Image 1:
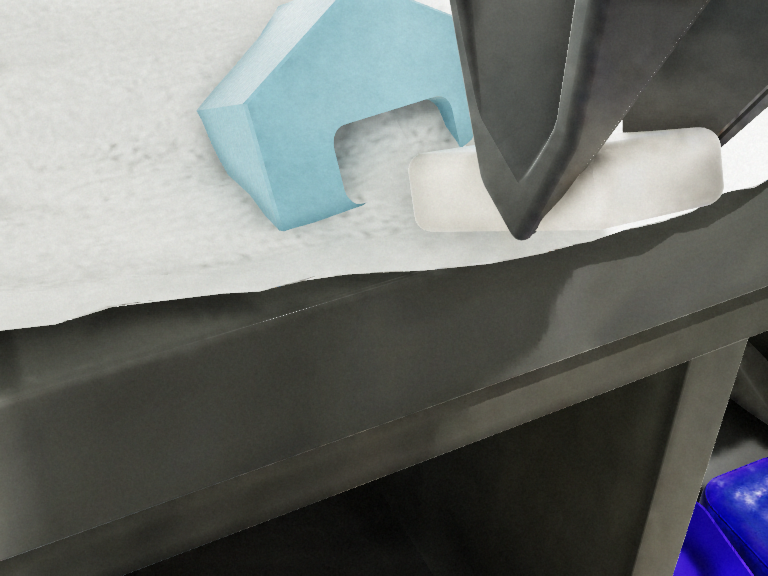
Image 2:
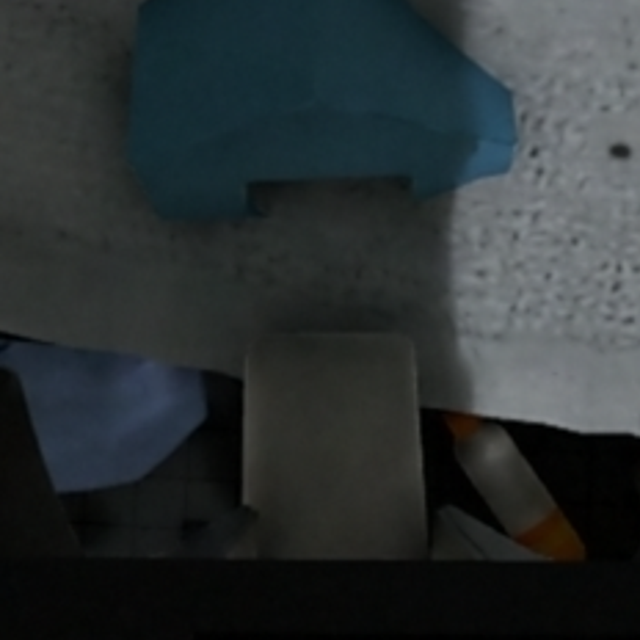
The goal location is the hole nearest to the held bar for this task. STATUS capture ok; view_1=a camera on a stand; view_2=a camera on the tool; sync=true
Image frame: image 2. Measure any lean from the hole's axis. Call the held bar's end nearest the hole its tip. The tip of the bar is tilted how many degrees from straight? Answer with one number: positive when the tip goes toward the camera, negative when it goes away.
-2°

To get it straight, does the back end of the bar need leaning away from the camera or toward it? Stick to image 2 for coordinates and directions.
Away from the camera

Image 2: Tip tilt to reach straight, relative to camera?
2° toward the camera.

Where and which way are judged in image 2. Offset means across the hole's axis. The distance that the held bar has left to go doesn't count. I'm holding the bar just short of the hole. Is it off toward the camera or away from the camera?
It's off away from the camera.

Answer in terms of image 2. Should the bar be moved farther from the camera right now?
No

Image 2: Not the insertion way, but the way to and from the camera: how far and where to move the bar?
6.3 mm closer to the camera
